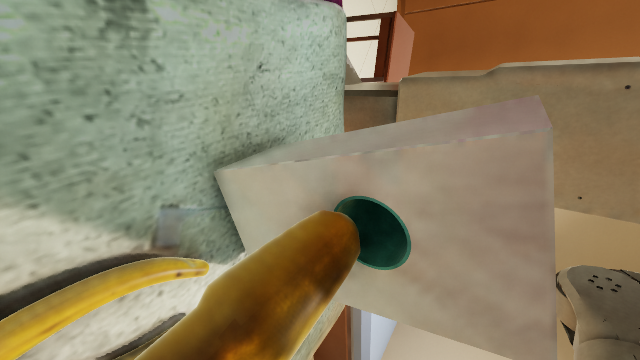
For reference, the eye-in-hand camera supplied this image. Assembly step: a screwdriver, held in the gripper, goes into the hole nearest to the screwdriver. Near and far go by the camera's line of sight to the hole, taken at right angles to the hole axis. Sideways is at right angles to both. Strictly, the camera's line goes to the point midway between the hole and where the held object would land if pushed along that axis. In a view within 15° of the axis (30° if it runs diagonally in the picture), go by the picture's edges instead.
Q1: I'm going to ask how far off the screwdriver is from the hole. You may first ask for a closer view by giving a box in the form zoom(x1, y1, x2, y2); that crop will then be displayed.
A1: zoom(120, 70, 410, 360)
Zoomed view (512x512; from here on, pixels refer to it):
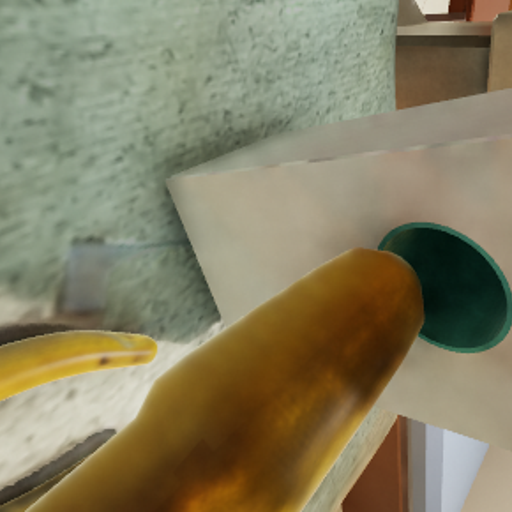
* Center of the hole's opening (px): [437, 289]
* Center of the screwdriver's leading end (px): [398, 273]
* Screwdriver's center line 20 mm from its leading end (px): [322, 348]
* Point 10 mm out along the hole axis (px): [413, 320]
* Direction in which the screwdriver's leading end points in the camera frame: [0.67, -0.50, 0.55]
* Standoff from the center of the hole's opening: 4.7 mm
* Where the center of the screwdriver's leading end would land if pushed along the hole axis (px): [410, 261]
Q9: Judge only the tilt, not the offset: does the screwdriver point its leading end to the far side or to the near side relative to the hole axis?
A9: Near side
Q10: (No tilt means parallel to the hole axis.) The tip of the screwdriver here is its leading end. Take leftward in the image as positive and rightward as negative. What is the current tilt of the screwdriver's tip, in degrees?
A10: -1.6°
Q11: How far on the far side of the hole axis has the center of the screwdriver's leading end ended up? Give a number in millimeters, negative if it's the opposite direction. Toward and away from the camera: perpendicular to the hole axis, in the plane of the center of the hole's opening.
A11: -0.7
